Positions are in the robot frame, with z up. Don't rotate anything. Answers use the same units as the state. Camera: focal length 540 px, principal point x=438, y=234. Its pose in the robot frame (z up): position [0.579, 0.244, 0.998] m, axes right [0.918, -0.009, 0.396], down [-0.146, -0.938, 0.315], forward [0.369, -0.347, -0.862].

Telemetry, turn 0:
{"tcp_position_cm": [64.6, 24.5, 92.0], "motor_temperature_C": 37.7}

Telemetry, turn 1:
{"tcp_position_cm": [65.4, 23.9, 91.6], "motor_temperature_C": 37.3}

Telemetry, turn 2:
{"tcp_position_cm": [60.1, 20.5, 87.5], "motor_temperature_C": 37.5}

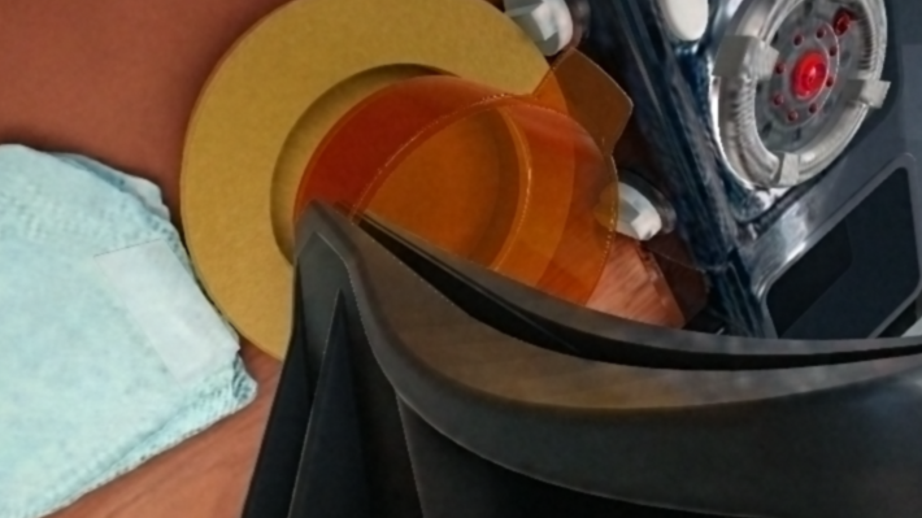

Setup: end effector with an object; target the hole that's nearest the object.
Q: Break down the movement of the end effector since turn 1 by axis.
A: [-5.3, -3.4, -4.1]
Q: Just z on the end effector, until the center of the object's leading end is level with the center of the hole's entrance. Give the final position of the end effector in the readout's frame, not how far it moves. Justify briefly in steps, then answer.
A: Now at [60.1, 20.5, 87.5]
Move by [0.0, 0.0, -1.5]
x: 60.1 + 0.0 = 60.1
y: 20.5 + 0.0 = 20.5
z: 87.5 - 1.5 = 86.0
Final answer: [60.1, 20.5, 86.0]
